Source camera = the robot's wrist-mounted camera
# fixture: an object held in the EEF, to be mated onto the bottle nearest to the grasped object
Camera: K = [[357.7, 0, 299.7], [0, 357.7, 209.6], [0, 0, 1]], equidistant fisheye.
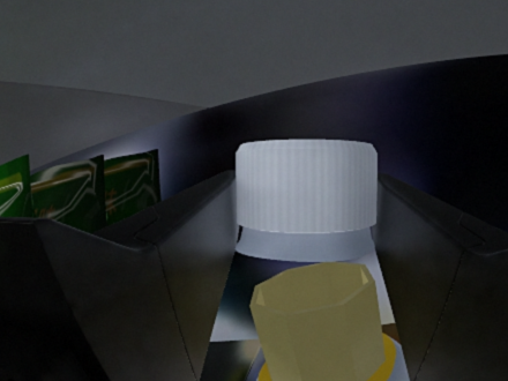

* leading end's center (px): (306, 244)
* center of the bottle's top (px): (311, 284)
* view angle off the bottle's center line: 68.1°
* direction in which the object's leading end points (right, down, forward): [0.00, 0.99, 0.11]
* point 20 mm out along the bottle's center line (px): (294, 203)
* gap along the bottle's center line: 6.7 mm
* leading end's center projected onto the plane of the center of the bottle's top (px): (311, 267)
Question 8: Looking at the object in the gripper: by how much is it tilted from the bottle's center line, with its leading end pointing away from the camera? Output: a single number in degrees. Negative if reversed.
-3.6
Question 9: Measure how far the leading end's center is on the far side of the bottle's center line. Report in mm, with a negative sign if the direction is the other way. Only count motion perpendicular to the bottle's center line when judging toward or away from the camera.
11.6
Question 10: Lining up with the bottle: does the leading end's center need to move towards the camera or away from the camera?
towards
